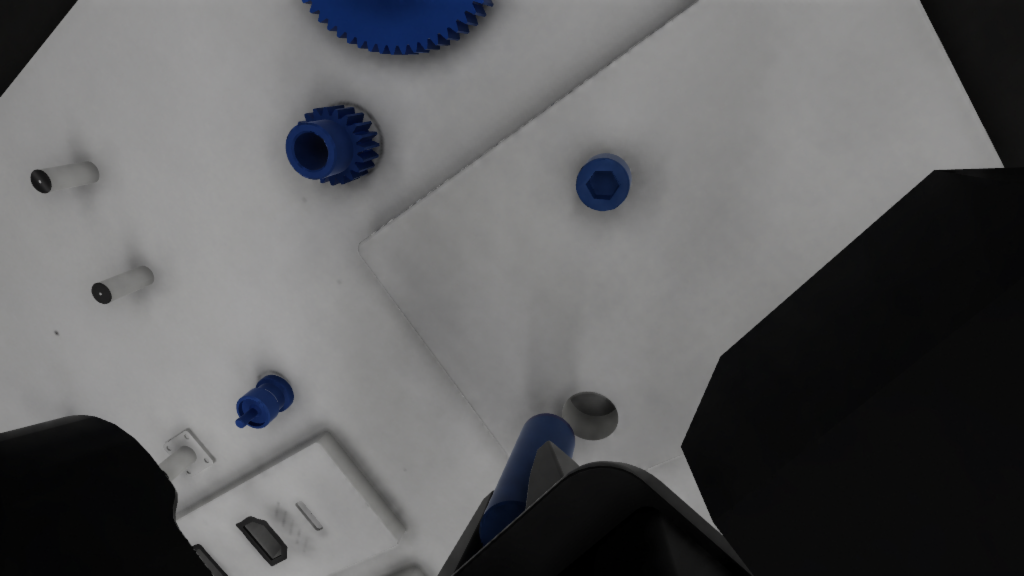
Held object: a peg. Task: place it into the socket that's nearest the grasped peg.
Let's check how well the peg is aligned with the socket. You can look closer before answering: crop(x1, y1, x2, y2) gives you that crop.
crop(380, 306, 650, 576)
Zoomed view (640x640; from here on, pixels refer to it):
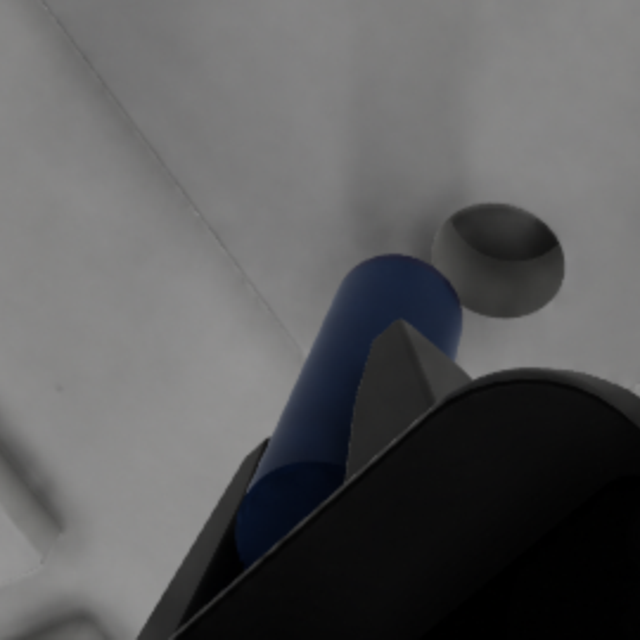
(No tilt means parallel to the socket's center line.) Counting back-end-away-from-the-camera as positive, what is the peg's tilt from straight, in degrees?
-10 degrees
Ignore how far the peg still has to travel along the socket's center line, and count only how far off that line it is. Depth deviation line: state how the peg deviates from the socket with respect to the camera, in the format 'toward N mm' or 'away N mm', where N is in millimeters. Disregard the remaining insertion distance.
away 4.0 mm
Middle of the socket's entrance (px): (497, 262)
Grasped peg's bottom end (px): (398, 314)
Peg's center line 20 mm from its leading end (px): (372, 390)
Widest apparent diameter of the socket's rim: 133 px
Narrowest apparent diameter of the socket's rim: 111 px
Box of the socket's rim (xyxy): [432, 204, 563, 317]
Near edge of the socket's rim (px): (512, 206)
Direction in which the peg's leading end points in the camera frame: [0.20, -0.17, 0.96]
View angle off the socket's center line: 33°
